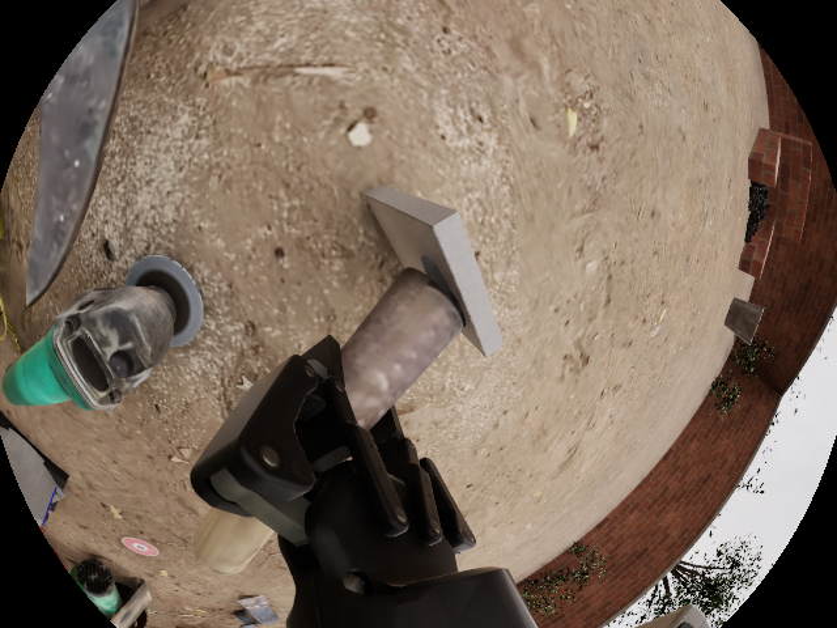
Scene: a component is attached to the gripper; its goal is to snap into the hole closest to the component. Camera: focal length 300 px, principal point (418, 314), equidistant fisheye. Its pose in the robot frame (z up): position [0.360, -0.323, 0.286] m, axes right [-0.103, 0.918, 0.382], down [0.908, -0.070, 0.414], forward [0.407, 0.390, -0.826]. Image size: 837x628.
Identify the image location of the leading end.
(432, 300)
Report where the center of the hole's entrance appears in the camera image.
(443, 291)
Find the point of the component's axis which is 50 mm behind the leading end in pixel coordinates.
(380, 363)
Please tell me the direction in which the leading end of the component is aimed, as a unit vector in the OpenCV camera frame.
[0.61, -0.73, 0.31]
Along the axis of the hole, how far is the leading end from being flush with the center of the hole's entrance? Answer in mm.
9.4 mm
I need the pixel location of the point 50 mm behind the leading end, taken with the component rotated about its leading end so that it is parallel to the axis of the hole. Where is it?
(364, 346)
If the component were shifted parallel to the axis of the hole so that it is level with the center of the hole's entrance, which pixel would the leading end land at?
(445, 291)
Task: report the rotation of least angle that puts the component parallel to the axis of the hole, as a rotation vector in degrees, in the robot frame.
[16, 11, -6]
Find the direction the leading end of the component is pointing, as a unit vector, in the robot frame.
[-0.60, 0.73, -0.33]
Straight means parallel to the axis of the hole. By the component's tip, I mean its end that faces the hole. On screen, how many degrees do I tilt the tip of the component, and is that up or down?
15.0°, down
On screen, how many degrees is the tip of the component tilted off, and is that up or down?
15.0°, up
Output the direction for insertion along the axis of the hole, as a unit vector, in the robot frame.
[-0.55, 0.84, 0.00]
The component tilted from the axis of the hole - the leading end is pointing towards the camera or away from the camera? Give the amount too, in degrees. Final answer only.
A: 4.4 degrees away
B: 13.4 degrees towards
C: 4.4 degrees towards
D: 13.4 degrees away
D
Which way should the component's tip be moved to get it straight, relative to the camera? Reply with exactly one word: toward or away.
toward
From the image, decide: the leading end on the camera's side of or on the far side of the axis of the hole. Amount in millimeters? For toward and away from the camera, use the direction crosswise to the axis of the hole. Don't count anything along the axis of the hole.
Hard to tell from this view: somewhere between 14.0 mm to the camera's side and 3.0 mm to the far side. A closer look or another angle would help.
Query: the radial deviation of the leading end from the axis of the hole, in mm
3.7 mm
